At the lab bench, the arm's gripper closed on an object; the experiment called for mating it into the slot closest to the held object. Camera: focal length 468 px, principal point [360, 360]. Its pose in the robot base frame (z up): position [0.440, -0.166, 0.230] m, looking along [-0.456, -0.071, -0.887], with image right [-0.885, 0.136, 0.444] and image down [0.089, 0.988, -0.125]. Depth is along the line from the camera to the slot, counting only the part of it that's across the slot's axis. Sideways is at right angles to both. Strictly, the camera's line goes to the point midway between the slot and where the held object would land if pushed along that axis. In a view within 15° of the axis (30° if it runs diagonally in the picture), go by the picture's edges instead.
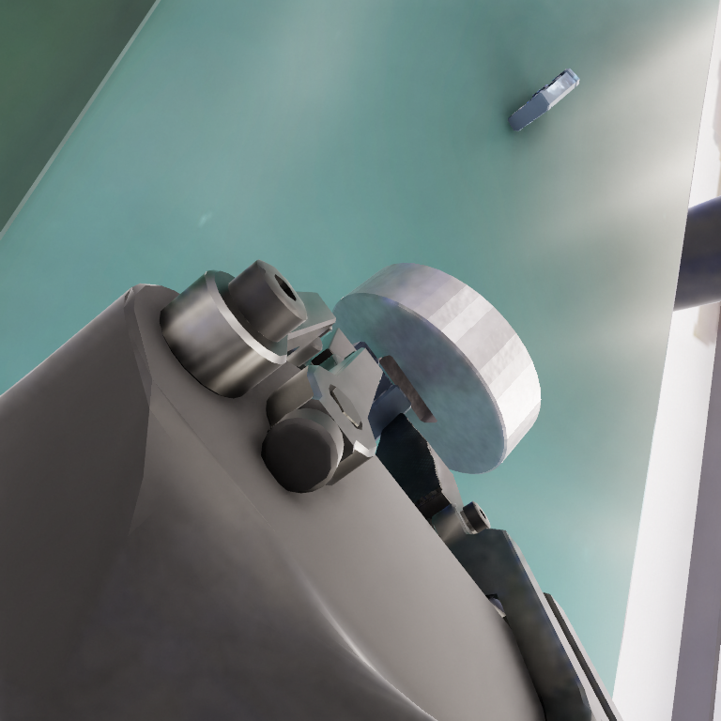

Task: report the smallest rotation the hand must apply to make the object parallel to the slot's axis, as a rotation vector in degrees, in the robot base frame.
[3, -6, -2]
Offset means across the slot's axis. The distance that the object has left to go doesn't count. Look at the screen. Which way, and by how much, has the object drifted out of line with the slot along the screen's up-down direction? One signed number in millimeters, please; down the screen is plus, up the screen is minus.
-10 mm
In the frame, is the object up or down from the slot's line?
It's up from the line in the frame.
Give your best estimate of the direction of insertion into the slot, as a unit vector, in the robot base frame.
[-0.86, -0.51, 0.00]
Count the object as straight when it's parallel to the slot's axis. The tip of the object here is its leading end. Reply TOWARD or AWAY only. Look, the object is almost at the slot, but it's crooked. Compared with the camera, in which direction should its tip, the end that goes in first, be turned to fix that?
AWAY
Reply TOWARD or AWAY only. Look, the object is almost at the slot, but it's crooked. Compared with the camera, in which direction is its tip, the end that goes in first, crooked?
TOWARD
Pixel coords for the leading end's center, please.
[384, 373]
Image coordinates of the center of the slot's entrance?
[407, 390]
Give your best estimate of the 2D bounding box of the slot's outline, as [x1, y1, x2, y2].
[376, 354, 438, 422]
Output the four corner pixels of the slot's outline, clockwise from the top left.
[376, 358], [390, 354], [438, 422], [422, 422]
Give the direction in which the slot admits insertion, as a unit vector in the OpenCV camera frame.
[0.69, -0.59, 0.43]
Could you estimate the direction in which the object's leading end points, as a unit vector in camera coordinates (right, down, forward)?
[0.72, -0.62, 0.31]
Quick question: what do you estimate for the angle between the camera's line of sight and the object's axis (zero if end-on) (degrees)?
70.5
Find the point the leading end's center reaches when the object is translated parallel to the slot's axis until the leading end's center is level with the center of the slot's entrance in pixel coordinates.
[391, 366]
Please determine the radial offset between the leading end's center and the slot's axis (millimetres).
11
